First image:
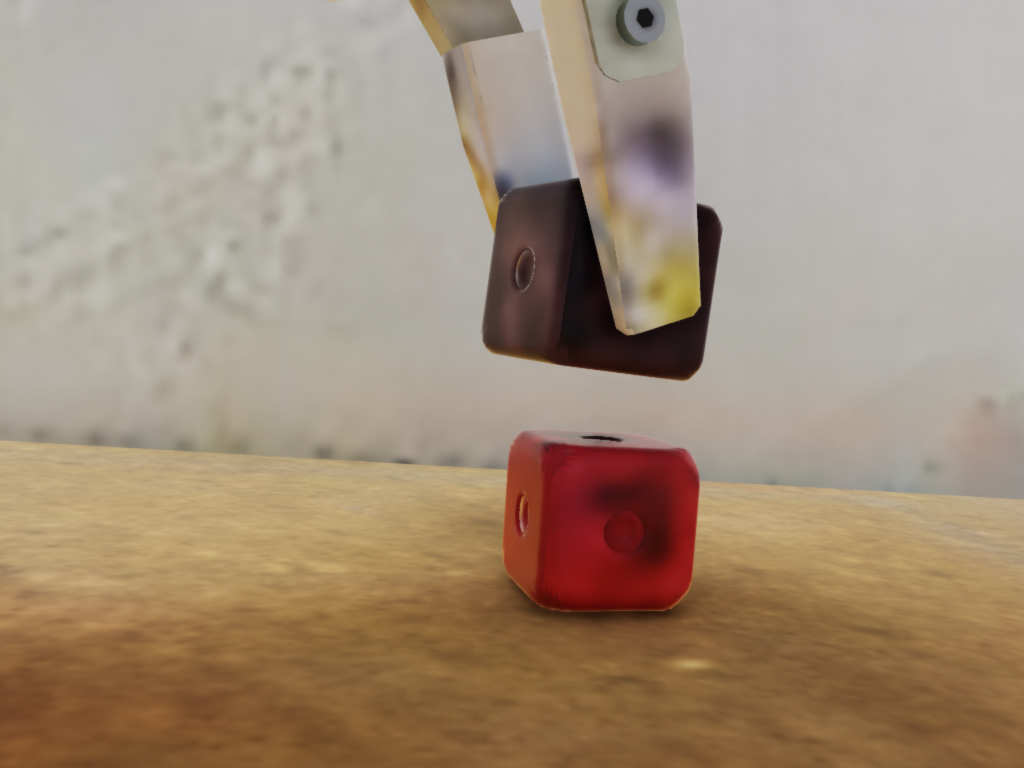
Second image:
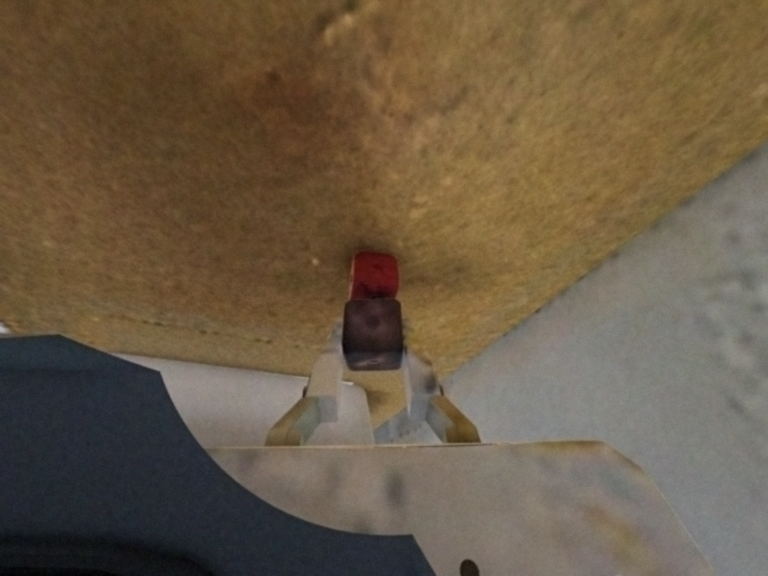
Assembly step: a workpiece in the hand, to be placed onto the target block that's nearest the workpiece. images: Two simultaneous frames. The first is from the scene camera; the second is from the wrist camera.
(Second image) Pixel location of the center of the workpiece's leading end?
(373, 311)

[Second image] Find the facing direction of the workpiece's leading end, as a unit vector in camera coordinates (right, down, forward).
[-0.02, -0.81, 0.58]

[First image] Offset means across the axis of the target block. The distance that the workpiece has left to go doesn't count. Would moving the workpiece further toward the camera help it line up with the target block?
No

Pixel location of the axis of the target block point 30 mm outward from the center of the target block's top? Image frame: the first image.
(612, 297)

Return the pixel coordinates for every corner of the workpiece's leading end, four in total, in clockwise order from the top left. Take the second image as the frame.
(345, 298), (400, 296), (398, 323), (350, 324)

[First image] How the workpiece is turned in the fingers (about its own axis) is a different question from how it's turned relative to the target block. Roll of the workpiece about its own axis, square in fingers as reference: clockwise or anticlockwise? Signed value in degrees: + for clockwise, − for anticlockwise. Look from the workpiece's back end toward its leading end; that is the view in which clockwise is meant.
-2.8

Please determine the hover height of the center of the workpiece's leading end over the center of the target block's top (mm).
15.0

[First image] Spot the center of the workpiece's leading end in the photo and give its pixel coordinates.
(585, 367)

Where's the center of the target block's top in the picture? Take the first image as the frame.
(602, 438)

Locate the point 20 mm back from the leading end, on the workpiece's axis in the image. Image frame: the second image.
(373, 338)

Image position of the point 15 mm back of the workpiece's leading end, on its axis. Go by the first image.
(595, 295)

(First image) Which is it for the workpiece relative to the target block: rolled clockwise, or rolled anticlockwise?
Anticlockwise

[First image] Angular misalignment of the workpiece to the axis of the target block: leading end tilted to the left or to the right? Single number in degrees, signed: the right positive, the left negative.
-3.9

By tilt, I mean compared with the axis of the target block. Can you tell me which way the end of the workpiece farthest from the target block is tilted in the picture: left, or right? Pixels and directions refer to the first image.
Right

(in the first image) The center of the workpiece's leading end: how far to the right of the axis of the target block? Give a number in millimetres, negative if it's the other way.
-4.5

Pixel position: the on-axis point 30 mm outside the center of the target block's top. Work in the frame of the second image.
(374, 335)

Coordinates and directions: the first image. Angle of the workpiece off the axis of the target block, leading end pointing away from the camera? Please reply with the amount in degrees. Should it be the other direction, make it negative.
-1.0

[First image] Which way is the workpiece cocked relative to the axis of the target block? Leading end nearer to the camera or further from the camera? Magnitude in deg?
1.0 degrees nearer

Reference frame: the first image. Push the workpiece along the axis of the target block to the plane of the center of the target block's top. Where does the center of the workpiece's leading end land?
(580, 438)

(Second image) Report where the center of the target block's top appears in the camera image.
(373, 298)

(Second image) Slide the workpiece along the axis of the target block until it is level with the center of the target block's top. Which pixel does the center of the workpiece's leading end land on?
(373, 294)
